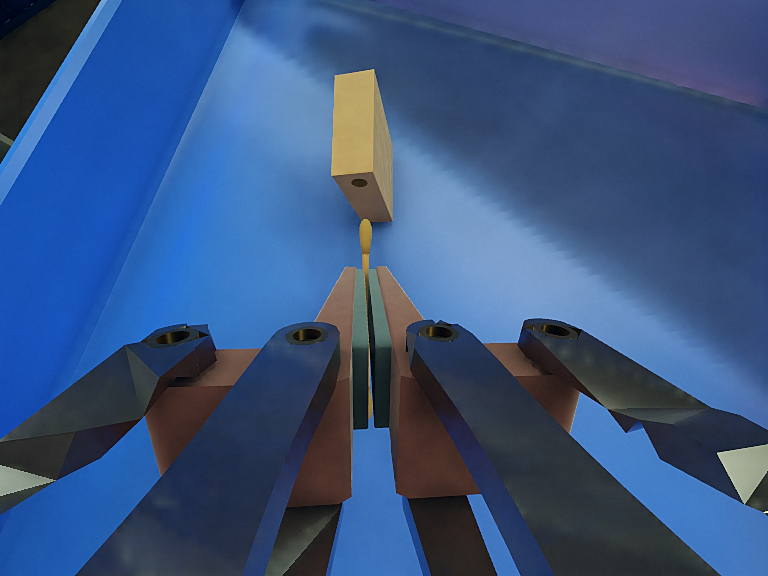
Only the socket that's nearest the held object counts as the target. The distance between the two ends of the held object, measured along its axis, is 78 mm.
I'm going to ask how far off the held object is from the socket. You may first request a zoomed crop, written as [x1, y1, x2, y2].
[270, 150, 450, 330]
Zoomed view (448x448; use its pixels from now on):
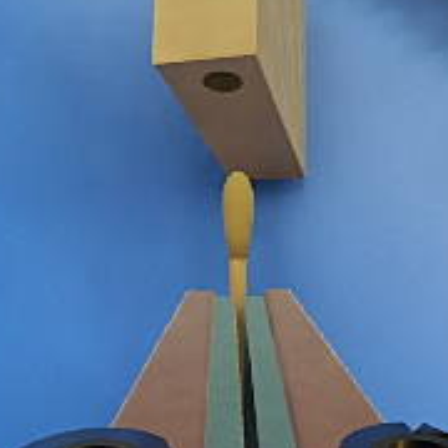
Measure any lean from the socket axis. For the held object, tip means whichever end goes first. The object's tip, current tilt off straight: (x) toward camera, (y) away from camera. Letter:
x
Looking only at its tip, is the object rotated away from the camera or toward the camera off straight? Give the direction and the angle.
Toward the camera, 11°
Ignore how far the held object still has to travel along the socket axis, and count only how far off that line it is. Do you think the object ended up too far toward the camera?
No
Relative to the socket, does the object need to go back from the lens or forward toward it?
Forward toward the lens, 3.9 mm.
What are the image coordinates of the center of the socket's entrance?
(222, 82)
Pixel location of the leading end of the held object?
(237, 172)
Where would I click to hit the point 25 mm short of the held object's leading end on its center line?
(238, 335)
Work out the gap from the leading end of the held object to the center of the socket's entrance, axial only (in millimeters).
12.7 mm
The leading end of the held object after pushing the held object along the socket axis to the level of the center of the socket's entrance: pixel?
(239, 95)
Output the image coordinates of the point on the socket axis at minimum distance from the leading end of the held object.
(221, 161)
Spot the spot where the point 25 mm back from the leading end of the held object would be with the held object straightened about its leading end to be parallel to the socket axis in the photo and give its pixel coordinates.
(235, 332)
